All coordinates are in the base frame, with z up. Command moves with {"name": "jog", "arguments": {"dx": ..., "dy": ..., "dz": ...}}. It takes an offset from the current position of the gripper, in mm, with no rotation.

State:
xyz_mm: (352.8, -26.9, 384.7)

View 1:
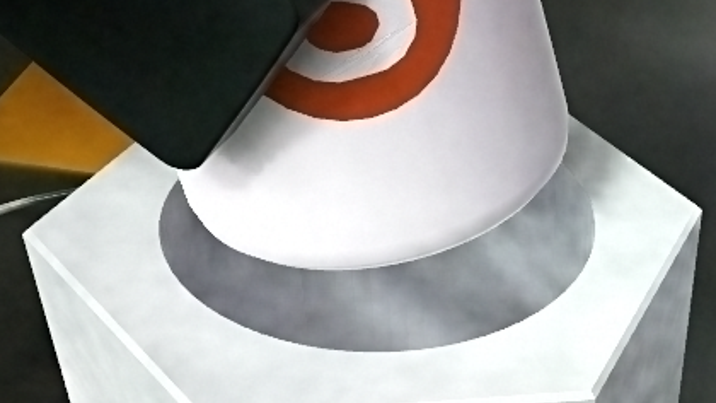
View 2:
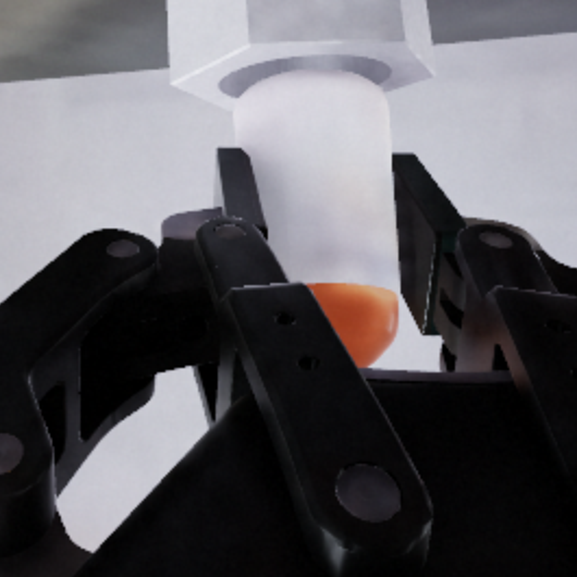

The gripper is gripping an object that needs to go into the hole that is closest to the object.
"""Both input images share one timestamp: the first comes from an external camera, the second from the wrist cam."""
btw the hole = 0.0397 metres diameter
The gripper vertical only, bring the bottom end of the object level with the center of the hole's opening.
{"name": "jog", "arguments": {"dx": 0.0, "dy": 0.0, "dz": -4.4}}

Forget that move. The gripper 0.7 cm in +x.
{"name": "jog", "arguments": {"dx": 7.0, "dy": 0.0, "dz": 0.0}}
